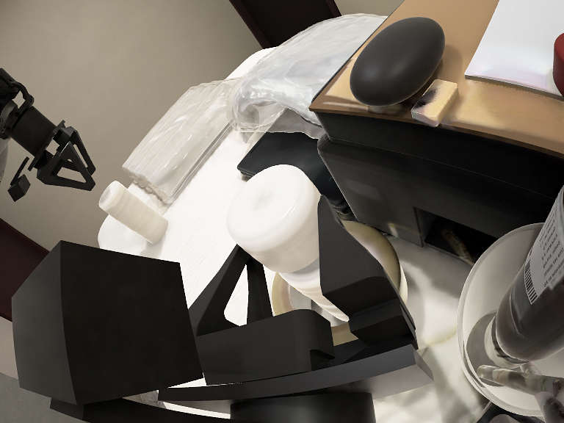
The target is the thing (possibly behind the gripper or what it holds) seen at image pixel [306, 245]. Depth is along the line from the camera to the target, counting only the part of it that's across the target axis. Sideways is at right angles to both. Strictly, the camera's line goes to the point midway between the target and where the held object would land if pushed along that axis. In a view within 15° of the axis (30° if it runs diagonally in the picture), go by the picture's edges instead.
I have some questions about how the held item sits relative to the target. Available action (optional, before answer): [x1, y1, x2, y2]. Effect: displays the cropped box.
[220, 160, 380, 320]
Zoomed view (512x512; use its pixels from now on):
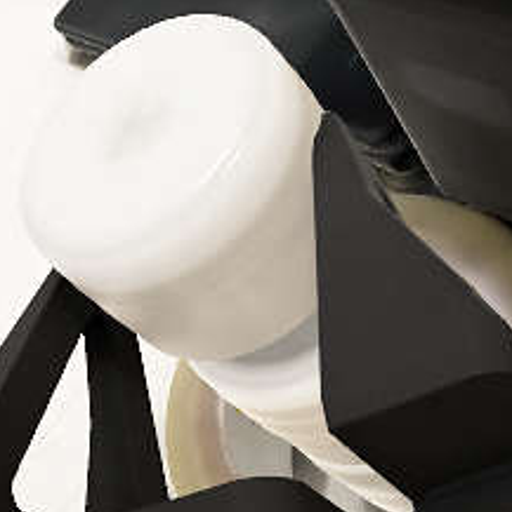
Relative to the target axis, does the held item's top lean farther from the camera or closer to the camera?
Farther
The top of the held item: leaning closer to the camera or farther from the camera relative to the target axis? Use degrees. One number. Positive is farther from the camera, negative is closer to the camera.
4
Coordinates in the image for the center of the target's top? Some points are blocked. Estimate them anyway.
(276, 273)
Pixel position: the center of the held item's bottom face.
(237, 232)
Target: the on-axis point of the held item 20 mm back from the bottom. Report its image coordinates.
(180, 173)
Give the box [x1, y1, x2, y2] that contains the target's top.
[172, 170, 390, 386]
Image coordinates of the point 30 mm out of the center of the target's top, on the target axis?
(204, 198)
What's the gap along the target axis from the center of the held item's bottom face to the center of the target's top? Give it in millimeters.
18 mm
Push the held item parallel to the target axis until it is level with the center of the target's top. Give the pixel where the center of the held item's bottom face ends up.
(276, 273)
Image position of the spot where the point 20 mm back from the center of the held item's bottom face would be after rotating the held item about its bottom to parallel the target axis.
(184, 176)
